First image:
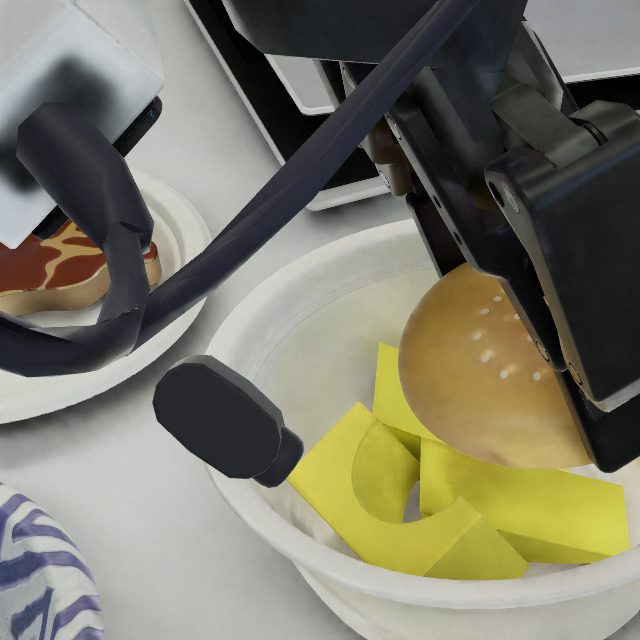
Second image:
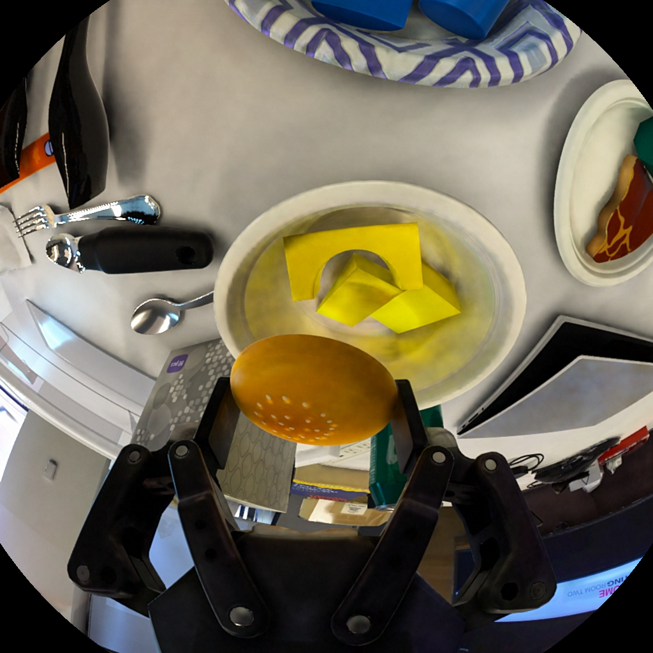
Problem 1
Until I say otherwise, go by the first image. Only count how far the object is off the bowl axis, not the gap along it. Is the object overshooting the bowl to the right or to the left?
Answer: right
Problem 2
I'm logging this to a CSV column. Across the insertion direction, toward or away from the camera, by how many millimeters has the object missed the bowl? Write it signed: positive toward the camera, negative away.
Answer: 19
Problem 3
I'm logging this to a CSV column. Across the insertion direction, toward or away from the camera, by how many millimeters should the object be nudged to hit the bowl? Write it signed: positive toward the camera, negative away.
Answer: -19
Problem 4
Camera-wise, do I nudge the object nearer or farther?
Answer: farther
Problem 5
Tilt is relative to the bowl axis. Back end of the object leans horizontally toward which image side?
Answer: Left
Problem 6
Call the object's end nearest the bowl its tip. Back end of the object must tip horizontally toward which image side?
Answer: Right
